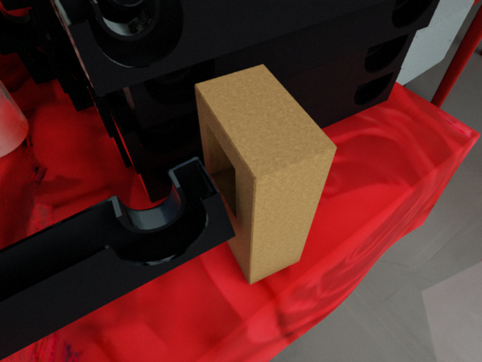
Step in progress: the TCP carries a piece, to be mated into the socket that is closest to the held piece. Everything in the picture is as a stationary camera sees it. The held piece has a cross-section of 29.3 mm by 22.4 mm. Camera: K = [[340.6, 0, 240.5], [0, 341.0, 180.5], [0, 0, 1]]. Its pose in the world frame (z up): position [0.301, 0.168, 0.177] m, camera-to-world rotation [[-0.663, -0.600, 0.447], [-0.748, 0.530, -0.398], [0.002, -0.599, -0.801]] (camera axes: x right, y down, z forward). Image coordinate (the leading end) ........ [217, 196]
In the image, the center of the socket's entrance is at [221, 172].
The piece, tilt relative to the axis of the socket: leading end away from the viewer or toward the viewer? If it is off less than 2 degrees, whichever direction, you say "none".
Toward
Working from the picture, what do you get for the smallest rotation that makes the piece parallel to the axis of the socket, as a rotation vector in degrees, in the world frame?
[8, -2, -1]
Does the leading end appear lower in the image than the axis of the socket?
Yes
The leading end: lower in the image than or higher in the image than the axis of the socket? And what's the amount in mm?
8.8 mm lower
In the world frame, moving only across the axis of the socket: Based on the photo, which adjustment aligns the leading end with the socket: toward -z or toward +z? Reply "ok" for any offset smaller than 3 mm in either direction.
ok
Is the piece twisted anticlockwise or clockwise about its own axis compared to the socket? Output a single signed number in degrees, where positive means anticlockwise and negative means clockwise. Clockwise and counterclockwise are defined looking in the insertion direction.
8
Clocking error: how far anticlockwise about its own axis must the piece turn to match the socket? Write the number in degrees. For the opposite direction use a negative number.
-8
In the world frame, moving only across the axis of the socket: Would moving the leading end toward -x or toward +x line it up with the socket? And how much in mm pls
9.7 mm +x
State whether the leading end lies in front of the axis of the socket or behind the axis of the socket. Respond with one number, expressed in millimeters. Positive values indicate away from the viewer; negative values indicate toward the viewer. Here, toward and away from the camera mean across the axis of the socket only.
-5.0
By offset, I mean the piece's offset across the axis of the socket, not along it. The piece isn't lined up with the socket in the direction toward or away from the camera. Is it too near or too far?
Too near
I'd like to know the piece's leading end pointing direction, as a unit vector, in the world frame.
[-0.25, -0.96, 0.14]
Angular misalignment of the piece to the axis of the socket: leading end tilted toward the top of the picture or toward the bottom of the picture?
Up
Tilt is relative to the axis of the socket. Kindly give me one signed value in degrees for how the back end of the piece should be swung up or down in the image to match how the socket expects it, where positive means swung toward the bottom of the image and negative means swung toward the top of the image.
-5°
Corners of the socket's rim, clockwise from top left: [205, 120], [235, 169], [236, 219], [211, 174]
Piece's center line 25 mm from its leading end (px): [160, 225]
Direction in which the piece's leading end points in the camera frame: [0.88, -0.44, 0.16]
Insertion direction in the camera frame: [0.90, -0.35, 0.26]
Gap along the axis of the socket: 6.5 mm
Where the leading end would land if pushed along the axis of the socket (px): [231, 191]
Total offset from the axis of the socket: 10.1 mm
